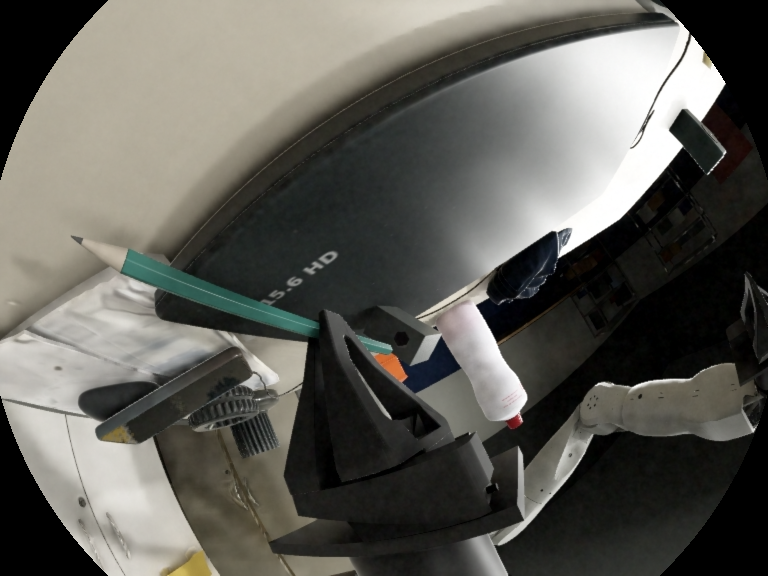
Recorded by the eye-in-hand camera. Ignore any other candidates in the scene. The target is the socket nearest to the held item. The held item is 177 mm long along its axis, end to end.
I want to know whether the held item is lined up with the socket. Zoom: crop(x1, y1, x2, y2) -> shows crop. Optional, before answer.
crop(330, 280, 430, 380)
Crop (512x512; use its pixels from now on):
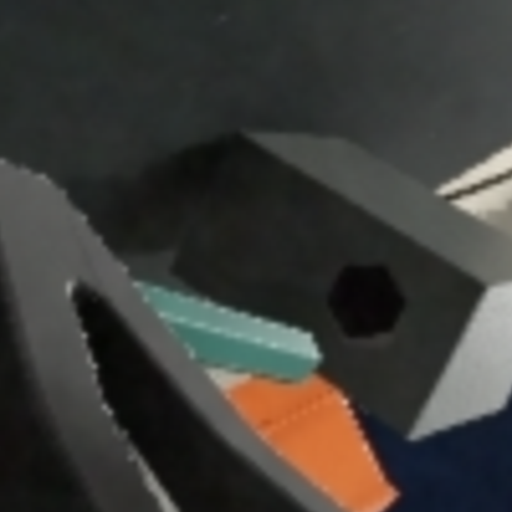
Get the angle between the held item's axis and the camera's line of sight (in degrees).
27
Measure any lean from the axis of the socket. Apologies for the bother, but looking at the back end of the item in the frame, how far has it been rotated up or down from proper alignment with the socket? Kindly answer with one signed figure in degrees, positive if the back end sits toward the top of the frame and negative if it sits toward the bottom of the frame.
+11°
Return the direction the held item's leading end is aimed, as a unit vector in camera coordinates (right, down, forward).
[0.46, 0.31, 0.83]
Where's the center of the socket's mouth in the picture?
x=365, y=302
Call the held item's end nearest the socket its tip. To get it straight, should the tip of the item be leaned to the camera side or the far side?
Lean it 5° to the camera side.
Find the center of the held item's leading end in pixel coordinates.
x=297, y=359
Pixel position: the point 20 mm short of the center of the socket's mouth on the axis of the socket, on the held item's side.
x=297, y=311
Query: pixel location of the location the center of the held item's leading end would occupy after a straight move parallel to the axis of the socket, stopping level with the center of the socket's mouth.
x=379, y=343
